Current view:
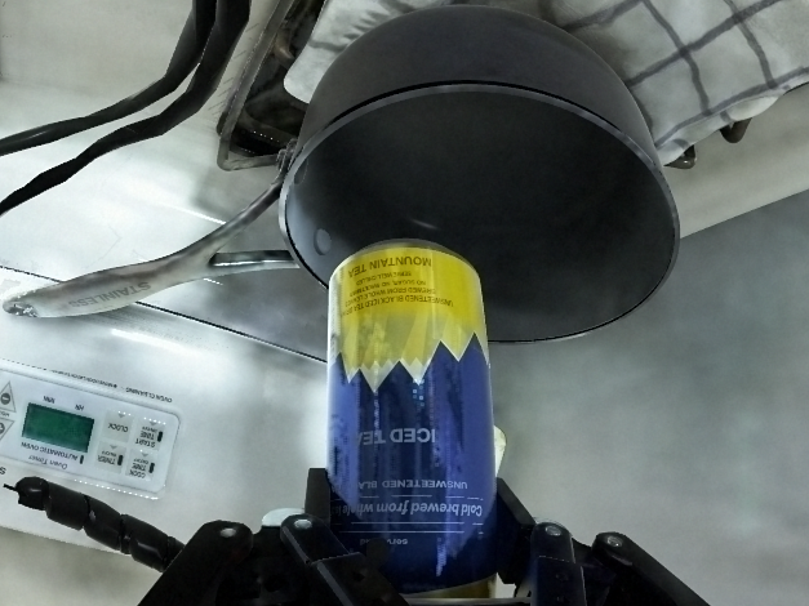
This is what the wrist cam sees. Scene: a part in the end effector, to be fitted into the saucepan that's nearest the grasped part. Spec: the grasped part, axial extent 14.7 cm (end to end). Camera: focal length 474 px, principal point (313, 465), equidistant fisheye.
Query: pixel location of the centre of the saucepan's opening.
(481, 251)
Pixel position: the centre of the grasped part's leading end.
(403, 273)
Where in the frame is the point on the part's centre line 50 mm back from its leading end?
(409, 394)
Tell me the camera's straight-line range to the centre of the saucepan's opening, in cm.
20.2 cm
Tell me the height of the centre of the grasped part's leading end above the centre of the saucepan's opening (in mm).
18.3 mm
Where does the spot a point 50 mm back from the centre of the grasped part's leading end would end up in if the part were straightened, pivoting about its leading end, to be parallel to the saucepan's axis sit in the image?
(389, 392)
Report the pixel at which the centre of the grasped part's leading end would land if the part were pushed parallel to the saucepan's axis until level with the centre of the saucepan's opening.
(407, 237)
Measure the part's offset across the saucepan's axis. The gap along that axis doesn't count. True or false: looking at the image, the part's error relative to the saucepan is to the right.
False
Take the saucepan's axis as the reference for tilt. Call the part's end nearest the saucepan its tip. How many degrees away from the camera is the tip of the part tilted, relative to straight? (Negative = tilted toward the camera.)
-2°
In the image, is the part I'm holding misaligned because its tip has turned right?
No
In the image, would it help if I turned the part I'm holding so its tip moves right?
Yes
